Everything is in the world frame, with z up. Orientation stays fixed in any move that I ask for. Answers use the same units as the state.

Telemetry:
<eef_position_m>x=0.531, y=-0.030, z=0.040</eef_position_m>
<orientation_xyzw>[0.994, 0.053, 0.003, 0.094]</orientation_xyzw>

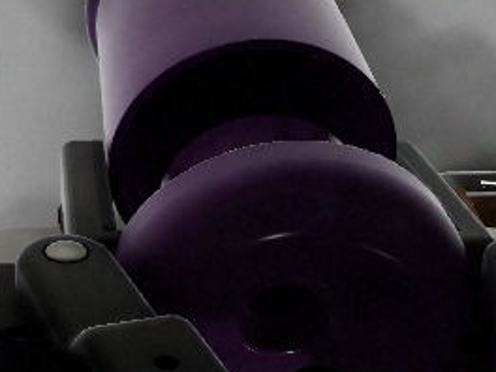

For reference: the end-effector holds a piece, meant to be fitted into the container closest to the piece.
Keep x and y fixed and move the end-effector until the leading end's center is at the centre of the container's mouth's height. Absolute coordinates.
x=0.531, y=-0.030, z=0.036
